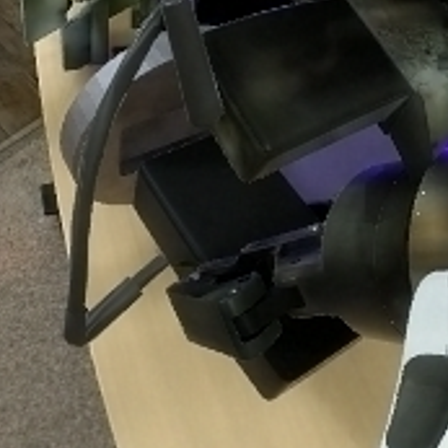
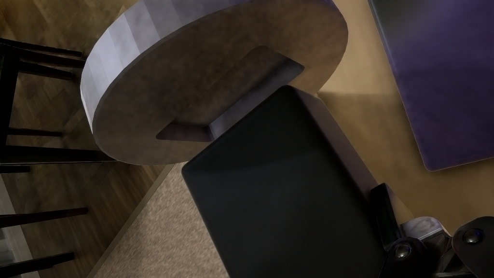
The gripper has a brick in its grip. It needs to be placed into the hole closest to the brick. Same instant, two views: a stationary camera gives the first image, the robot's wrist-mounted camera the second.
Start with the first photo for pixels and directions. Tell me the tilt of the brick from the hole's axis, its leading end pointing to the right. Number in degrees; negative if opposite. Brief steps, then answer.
Leading end at [185, 161]
50 mm back along its center line: [230, 225]
If it were straight, that would be at [228, 225]
The difference has a component of 1.9 px to the right
At about 1.73 px/mm, that's 1.9 / 1.73 = 1.1 mm
Its tail end leans asin(1.1 / 50) = 1° that way, so its leading end points to the left
=> -1
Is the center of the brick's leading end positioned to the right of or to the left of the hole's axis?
left
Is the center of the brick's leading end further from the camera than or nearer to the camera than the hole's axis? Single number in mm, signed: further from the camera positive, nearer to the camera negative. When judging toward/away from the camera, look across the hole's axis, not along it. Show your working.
The first photo: leading end at [185, 161], hole at [176, 134]
The second photo: leading end at [249, 130], hole at [230, 103]
Let g be the gap along the axis, d the offset away from the first photo's camera, and s the offset to the right in the first photo
s ≈ -4.7 mm
In the first photo it looks 16.8 mm out along the axis: 0.86 g + 0.52 d = 16.8
In the second photo it looks 2.3 mm across the axis (right is positive): 0.8 d + 0.6 s = 2.3
Solving: g = 15.7 mm, d = 6.4 mm
=> 6.4
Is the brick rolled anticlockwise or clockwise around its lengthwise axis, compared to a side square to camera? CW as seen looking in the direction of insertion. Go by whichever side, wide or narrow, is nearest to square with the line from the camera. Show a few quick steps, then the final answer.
Across its leading end, its midline runs from [133, 182] to [233, 142]
Square to the camera, that would run from [137, 195] to [233, 128]
So it's rolled about 27° clockwise
=> clockwise
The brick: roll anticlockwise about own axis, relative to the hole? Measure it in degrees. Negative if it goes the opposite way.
-3
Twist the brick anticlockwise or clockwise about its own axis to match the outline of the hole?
anticlockwise
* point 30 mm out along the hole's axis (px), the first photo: [200, 170]
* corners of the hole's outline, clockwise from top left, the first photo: [120, 128], [235, 89], [223, 138], [119, 178]
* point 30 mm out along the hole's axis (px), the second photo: [254, 152]
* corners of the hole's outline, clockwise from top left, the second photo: [151, 139], [259, 42], [307, 67], [212, 142]
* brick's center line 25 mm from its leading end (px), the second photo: [271, 170]
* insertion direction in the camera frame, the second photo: [-0.41, -0.85, 0.33]
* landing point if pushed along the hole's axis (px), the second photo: [237, 106]
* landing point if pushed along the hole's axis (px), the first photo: [173, 143]
